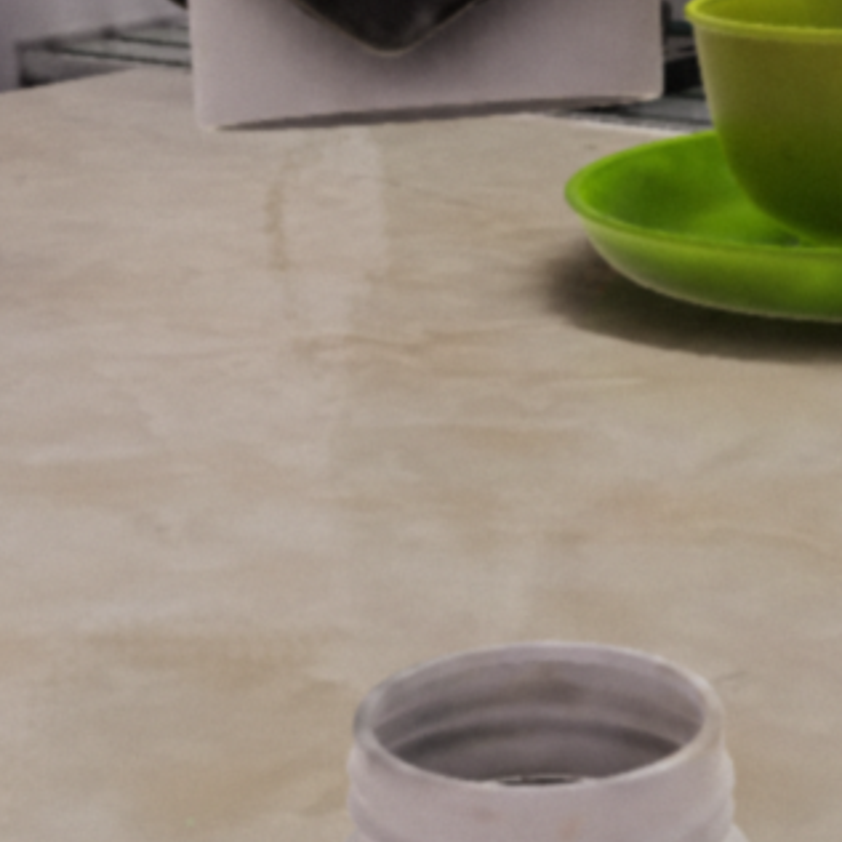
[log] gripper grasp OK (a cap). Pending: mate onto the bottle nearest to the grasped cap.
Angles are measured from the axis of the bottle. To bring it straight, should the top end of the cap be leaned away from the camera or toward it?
Lean it 11 degrees toward the camera.
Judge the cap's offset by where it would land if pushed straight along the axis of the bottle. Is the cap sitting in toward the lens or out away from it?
out
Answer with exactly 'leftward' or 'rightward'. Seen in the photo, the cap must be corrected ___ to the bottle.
rightward
